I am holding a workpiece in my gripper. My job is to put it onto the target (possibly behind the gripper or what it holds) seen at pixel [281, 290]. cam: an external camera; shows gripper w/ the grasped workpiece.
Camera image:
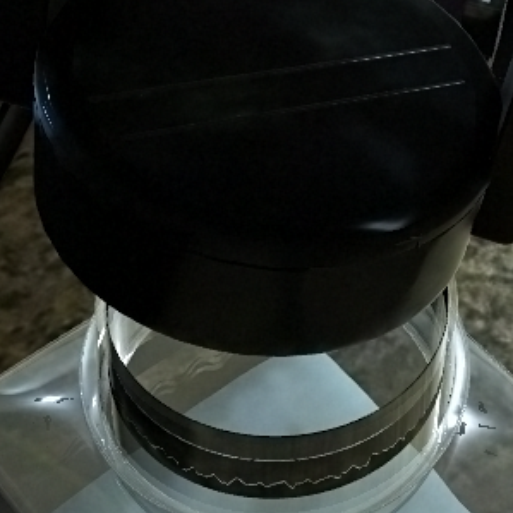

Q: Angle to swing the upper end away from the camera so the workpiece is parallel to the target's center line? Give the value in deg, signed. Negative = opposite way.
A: -1
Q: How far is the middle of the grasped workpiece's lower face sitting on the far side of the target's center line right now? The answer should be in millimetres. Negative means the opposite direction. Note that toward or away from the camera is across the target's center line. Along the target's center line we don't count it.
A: 4
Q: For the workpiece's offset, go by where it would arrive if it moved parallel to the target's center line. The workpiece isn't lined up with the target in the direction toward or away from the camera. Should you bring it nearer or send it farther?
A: Nearer
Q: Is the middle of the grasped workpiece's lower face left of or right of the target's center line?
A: Left
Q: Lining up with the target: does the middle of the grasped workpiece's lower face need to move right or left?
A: Right
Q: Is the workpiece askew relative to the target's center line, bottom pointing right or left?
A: Left
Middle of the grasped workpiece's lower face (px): (262, 185)
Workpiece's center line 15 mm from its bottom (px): (278, 100)
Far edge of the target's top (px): (281, 159)
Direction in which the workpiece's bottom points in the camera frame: [-0.27, 0.67, 0.69]
